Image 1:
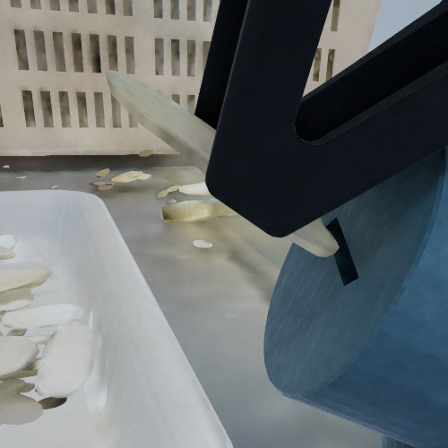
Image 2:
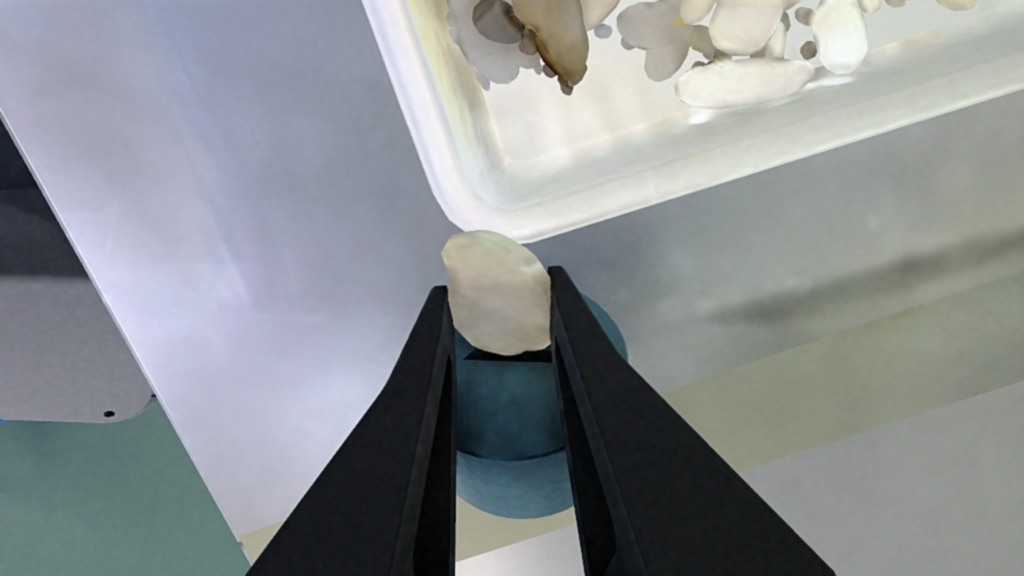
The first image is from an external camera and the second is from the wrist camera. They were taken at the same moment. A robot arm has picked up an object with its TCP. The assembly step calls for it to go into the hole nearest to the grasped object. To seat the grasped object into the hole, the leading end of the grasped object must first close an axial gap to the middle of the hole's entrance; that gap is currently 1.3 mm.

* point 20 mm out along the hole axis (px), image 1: x=247, y=200
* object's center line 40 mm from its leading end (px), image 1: x=151, y=108
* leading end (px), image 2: x=514, y=352
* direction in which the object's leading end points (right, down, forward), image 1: [0.70, 0.51, 0.51]
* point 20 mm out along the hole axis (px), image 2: x=507, y=303
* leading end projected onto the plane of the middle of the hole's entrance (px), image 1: x=340, y=249
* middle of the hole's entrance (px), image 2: x=514, y=355

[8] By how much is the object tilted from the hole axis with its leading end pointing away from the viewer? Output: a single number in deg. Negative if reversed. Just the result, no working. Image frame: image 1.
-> 5

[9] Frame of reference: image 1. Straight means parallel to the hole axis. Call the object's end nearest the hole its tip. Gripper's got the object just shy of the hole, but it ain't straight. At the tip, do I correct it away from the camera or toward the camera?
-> Toward
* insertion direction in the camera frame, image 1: [0.81, 0.41, 0.43]

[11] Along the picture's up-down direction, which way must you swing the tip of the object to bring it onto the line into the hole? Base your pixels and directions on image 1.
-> Upward
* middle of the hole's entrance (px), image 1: x=340, y=249
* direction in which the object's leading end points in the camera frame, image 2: [0.15, 0.58, 0.80]
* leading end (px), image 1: x=334, y=246
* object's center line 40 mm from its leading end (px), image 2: x=485, y=256
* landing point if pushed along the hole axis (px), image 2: x=514, y=355

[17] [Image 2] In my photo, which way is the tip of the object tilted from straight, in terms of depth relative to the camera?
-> Away from the camera

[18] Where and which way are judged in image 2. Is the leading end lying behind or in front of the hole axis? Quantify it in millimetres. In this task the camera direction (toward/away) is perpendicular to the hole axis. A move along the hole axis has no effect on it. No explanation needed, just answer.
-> 0.0 mm
